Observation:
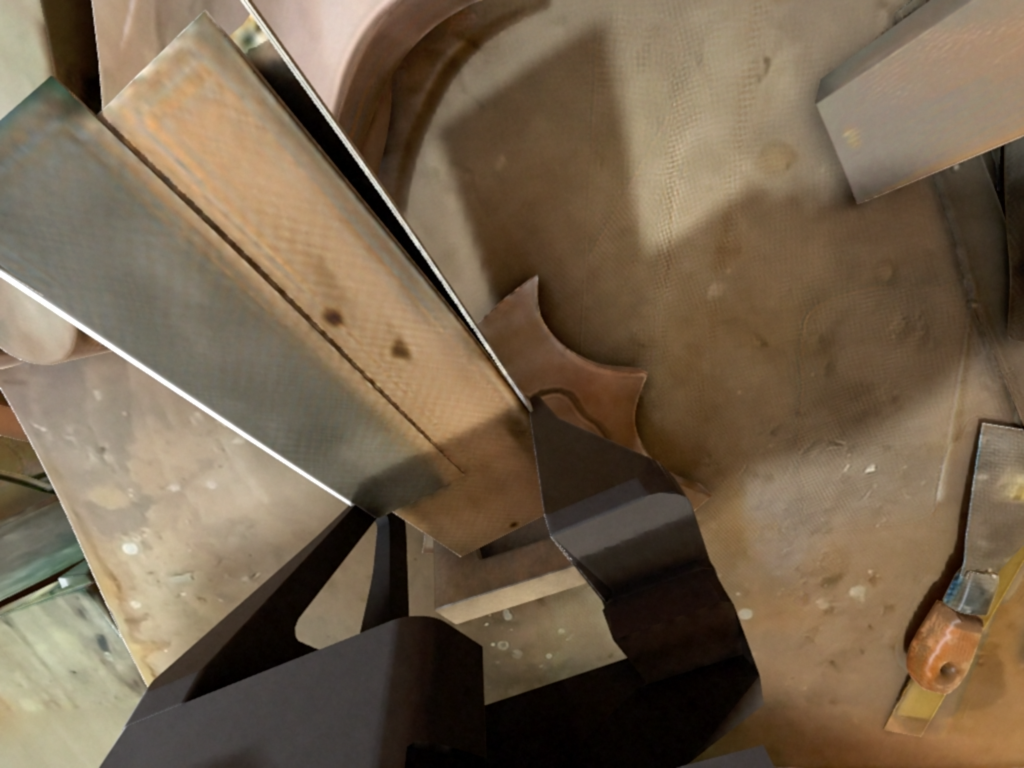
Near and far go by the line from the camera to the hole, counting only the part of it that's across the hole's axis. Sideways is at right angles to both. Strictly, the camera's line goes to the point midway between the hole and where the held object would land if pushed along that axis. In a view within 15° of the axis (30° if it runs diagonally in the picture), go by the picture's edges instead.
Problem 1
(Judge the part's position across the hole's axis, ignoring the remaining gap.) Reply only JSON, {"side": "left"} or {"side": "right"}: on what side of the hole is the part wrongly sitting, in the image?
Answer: {"side": "left"}
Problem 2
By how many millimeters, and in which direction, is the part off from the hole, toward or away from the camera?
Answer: 1.2 mm toward the camera
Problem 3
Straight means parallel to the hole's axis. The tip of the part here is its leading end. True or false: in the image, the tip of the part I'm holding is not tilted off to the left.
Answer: True
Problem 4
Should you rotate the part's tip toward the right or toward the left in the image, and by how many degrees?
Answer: Toward the left, 12°
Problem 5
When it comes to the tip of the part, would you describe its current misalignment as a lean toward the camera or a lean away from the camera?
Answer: Toward
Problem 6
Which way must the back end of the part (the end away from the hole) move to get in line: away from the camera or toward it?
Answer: Toward it
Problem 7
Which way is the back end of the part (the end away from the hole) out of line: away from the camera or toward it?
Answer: Away from the camera
